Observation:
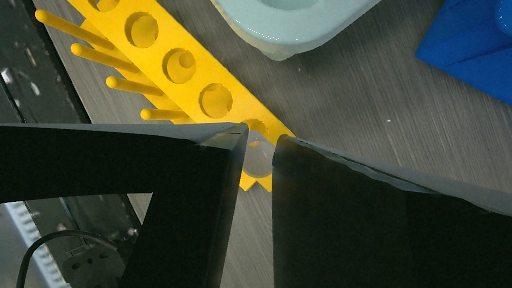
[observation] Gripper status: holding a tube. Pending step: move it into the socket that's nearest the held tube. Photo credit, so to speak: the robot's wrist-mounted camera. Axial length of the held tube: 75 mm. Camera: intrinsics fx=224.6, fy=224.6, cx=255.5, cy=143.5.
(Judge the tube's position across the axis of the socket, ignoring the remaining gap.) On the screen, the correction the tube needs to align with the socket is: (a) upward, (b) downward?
(a) upward
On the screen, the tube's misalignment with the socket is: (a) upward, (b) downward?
(b) downward
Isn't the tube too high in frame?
No
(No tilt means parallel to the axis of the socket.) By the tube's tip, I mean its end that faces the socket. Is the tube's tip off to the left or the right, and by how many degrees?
The left, 5°
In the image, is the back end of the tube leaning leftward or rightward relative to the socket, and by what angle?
Rightward, 5°
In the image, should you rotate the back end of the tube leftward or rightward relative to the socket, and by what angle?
Leftward, 5°
